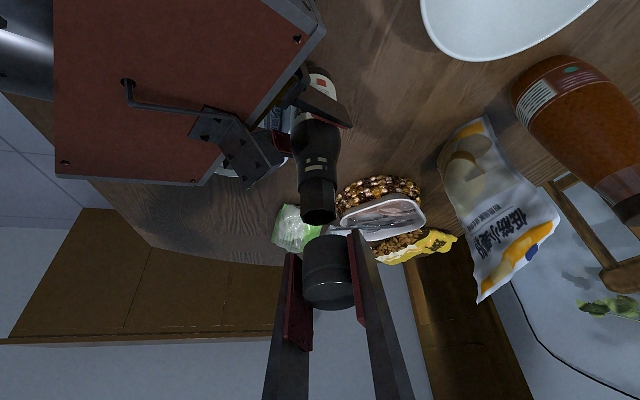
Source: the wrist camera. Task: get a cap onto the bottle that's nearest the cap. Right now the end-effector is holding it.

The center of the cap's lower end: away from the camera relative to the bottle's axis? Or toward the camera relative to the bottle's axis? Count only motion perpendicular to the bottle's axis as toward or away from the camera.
toward

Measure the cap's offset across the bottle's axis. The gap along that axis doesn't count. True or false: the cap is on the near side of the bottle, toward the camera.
True

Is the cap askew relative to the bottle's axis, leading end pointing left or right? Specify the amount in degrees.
0°

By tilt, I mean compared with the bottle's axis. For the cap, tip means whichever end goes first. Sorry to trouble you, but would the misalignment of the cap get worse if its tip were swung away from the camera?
Yes

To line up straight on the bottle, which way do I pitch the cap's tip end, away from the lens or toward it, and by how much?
Toward the lens, 15°

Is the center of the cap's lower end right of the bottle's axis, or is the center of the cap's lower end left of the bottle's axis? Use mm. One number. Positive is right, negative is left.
6.2

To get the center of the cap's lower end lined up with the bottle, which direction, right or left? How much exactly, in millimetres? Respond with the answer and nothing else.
6.2 mm left
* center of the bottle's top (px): (318, 217)
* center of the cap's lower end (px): (330, 252)
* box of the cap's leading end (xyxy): [303, 234, 358, 267]
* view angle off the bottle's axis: 61°
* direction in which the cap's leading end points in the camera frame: [-0.02, -0.67, 0.74]
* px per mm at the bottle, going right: 1.5
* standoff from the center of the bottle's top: 30.6 mm
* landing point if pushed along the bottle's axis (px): (327, 206)
